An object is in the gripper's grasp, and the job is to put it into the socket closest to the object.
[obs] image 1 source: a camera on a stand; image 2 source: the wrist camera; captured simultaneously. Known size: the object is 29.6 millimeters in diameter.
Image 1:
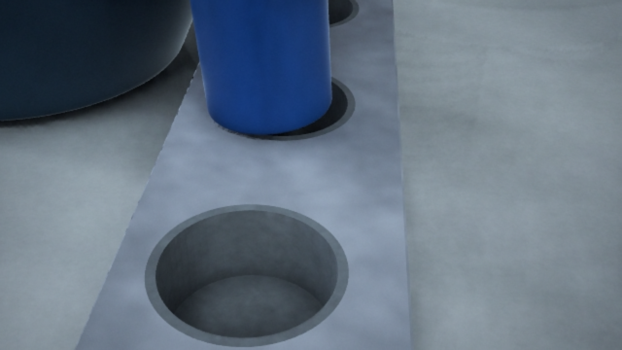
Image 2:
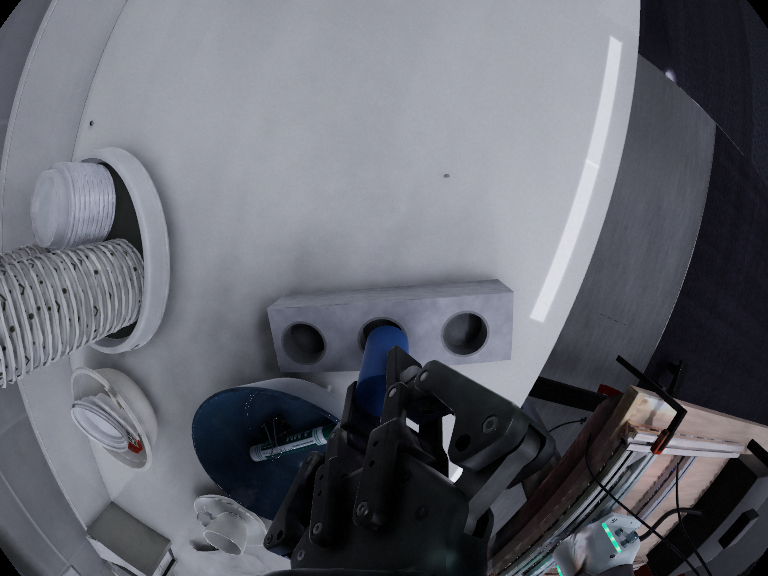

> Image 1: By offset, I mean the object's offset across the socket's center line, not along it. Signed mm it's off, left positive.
3.0 mm
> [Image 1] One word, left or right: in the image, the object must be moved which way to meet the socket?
right
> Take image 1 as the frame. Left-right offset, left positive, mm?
3.0 mm
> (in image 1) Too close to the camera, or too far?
Too close.
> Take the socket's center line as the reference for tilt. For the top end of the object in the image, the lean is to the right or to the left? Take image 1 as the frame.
left
